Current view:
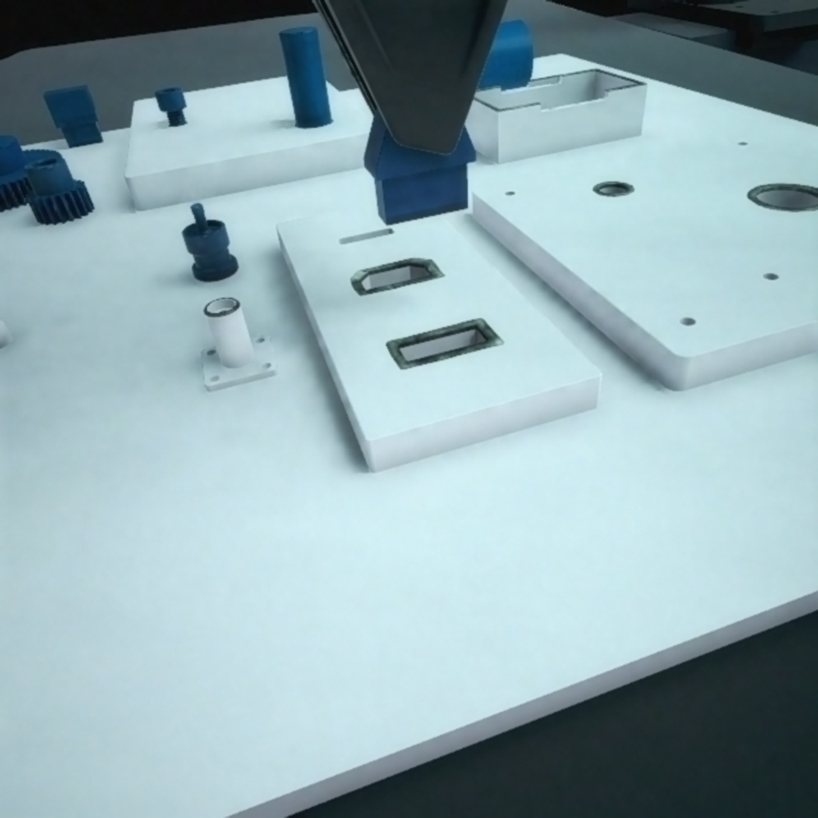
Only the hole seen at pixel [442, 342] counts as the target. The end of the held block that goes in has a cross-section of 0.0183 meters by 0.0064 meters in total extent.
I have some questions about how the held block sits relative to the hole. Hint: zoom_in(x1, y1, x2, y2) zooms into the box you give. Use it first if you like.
zoom_in(270, 90, 620, 440)
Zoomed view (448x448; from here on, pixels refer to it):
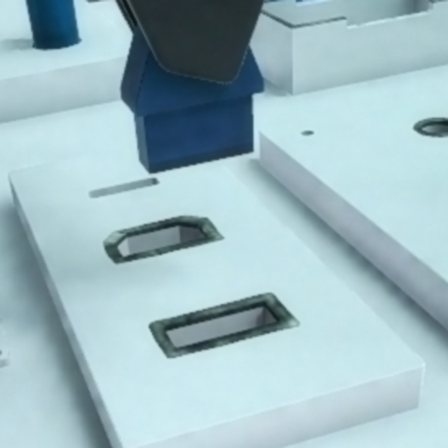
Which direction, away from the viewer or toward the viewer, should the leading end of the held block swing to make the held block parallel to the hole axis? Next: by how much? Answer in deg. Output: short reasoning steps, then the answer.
Leading end at (196, 156)
10 mm back along its center line: (192, 95)
If it were straight, that would be at (191, 95)
The difference has a component of 0.3 px toward the viewer
At about 1.99 px/mm, that's 0.3 / 1.99 = 0.2 mm
Its rear end leans asin(0.2 / 10) = 1° that way, so its leading end points away from the viewer
Final answer: 1° toward
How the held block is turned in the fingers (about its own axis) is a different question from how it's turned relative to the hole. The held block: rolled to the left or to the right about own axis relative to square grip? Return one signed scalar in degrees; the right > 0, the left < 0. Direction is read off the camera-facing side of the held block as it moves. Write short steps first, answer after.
Across its leading end, its midline runs from (144, 167) to (247, 145)
Square in the fingers, that would run from (144, 167) to (247, 145)
So it's rolled about 0°
Final answer: 0
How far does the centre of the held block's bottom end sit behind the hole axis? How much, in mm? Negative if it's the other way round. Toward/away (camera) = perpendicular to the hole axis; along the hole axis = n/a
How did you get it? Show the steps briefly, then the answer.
Leading end at (196, 156), hole at (221, 323)
Gap along the axis ≈ 25.1 mm
Pushed straight in, it lands at (206, 287)
Its miss has a component of 37.2 px away from the viewer
Scale that way ≈ 2.9 px/mm
Offset = 37.2 / 2.9 = 12.8 mm
Final answer: 12.8
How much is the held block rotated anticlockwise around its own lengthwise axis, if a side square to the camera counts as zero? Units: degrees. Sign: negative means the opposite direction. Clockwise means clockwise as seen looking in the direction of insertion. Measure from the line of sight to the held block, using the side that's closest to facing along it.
18
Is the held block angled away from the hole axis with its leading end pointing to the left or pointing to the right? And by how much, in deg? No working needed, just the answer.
1° left
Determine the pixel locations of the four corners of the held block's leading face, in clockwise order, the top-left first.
(138, 160), (240, 139), (254, 152), (149, 174)
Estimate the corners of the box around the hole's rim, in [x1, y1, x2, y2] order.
[162, 300, 281, 348]
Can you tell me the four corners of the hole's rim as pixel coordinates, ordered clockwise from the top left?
(162, 326), (264, 300), (281, 320), (175, 348)
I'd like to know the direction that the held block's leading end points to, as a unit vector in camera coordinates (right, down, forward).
[0.08, 0.77, 0.63]
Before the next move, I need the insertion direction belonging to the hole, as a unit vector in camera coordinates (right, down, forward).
[0.09, 0.78, 0.62]
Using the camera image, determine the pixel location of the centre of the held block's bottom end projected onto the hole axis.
(212, 186)
